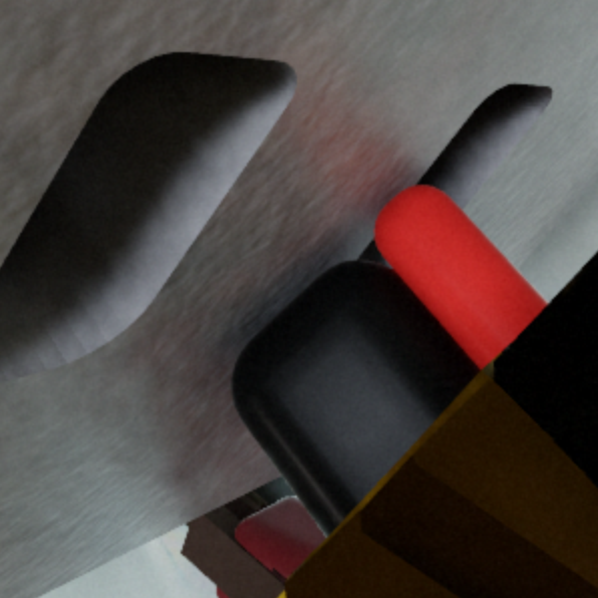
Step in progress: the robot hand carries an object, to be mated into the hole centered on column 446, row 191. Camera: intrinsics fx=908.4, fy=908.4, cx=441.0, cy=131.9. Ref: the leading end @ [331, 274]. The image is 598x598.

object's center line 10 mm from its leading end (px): [424, 386]
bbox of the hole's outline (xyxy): [347, 83, 552, 288]
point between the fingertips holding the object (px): [500, 536]
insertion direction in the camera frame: [-0.64, -0.67, 0.37]
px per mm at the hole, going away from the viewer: 4.5
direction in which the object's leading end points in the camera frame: [-0.65, -0.68, 0.35]

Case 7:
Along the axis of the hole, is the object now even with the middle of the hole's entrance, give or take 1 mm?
yes
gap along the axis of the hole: 0.5 mm
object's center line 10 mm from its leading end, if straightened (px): [422, 386]
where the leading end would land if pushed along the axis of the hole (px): [326, 268]

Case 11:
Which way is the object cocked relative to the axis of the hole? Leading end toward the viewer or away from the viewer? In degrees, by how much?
toward, 2°

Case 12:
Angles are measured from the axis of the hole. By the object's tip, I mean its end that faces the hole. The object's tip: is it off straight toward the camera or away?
Toward, by 2°.

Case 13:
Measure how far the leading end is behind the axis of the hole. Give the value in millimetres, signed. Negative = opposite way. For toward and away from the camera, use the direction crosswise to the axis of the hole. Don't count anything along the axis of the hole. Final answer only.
-4.4

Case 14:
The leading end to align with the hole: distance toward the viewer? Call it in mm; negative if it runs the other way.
-4.4

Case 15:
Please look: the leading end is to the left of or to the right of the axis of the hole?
left

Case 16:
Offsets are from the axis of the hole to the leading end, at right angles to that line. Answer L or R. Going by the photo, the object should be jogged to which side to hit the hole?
R

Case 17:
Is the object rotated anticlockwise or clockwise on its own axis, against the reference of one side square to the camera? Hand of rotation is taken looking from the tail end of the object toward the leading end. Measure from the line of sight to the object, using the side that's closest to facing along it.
anticlockwise

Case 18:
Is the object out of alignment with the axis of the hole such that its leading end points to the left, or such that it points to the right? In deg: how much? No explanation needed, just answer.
0°

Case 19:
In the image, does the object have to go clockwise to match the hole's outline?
No.
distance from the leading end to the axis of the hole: 11.0 mm
